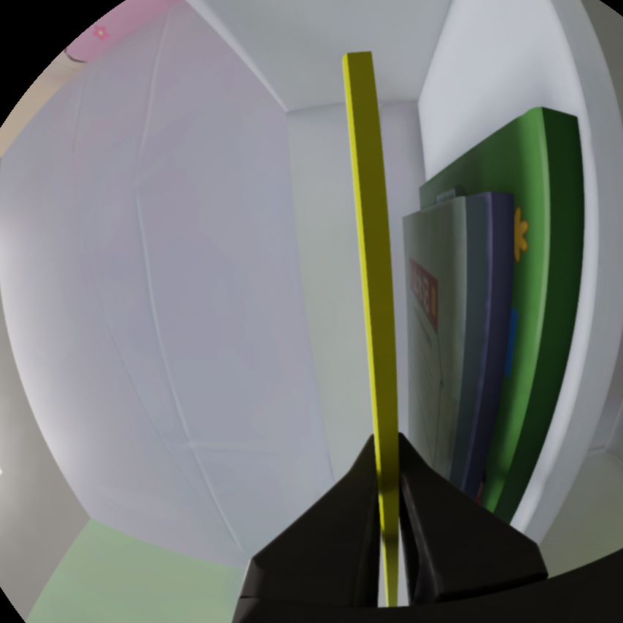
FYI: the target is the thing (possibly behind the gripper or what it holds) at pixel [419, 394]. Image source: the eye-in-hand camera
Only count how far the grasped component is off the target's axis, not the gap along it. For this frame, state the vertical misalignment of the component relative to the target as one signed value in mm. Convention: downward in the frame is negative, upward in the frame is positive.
+10.3 mm
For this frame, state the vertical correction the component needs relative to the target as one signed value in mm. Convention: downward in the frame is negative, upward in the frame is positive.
-10.3 mm
